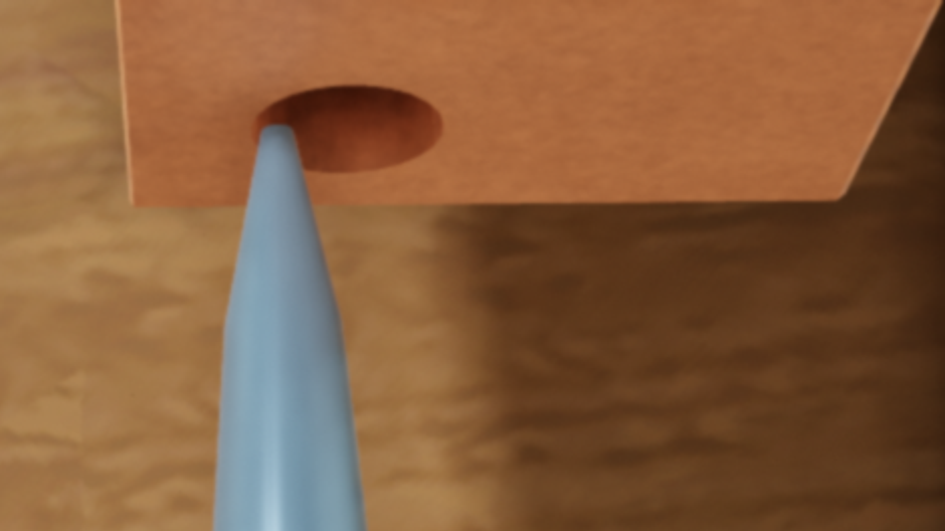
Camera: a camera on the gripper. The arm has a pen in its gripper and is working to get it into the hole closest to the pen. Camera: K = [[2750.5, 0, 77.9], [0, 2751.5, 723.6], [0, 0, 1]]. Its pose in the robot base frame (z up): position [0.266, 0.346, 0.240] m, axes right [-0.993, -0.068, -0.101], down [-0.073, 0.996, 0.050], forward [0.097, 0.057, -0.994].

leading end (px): (277, 132)
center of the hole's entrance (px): (346, 130)
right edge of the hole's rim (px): (444, 127)
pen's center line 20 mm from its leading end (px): (285, 436)
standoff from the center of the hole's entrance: 2.4 mm
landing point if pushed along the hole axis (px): (276, 95)
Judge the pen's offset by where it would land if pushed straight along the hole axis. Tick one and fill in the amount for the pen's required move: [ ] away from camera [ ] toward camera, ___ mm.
Away from camera, 5.0 mm
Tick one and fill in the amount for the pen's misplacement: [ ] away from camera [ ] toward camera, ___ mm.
Toward camera, 5.0 mm
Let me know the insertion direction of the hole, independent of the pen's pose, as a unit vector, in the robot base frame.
[0.08, -0.95, -0.30]
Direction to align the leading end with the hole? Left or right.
right
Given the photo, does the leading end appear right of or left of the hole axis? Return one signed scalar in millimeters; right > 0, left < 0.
-4.4
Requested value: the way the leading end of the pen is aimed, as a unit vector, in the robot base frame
[0.10, -0.95, -0.31]
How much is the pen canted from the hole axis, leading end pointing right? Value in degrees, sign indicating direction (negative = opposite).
-1.2
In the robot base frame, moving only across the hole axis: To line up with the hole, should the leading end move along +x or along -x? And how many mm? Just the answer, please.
-x, 4.4 mm
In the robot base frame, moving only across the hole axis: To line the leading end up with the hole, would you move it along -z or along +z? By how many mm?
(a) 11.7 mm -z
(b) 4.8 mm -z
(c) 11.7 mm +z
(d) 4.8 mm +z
b
